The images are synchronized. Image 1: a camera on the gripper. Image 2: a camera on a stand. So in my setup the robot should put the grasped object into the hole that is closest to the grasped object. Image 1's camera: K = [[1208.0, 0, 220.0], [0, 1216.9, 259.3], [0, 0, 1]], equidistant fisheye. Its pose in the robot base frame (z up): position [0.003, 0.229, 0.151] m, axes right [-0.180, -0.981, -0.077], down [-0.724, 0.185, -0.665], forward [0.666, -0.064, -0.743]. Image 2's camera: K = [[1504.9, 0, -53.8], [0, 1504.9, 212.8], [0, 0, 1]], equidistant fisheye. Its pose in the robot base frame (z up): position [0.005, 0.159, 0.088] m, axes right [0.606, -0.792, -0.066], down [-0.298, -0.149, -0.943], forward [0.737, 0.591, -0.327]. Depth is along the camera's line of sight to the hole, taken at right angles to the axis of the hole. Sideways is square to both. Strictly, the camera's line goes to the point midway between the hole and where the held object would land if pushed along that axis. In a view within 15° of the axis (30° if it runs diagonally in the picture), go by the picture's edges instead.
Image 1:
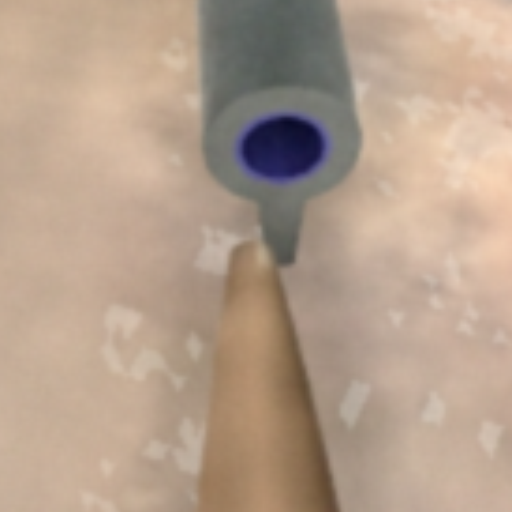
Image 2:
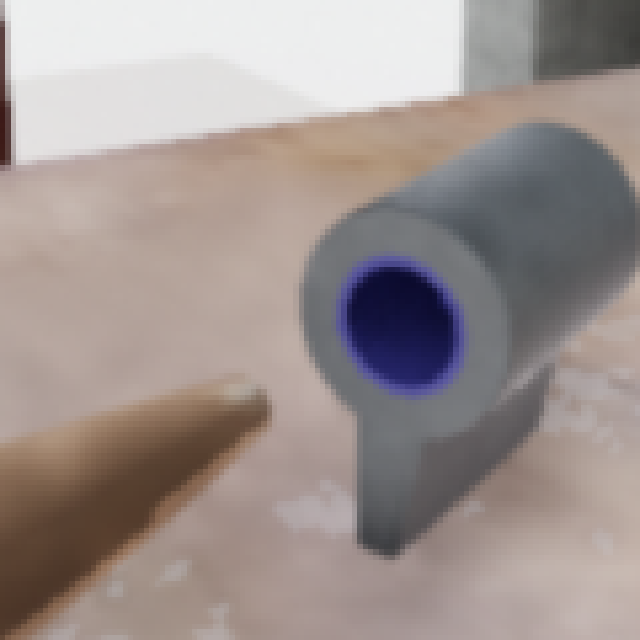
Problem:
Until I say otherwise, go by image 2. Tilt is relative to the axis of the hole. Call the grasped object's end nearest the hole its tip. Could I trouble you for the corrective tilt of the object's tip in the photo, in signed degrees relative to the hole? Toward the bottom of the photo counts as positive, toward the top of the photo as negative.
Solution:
-2°

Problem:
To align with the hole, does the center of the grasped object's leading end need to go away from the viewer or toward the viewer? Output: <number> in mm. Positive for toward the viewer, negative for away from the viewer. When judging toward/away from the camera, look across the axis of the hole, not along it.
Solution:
6
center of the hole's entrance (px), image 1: x=282, y=148
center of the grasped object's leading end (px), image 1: x=251, y=250
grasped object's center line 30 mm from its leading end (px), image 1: x=261, y=423
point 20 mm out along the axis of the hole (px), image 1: x=294, y=247
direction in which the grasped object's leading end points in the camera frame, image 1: [-0.03, -0.72, 0.69]
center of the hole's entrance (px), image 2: x=400, y=327
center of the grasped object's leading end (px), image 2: x=250, y=402
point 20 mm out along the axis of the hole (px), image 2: x=287, y=403
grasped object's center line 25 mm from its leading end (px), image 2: x=67, y=504
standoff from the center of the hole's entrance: 17 mm
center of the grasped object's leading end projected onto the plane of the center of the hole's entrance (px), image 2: x=347, y=339
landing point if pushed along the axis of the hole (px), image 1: x=244, y=165
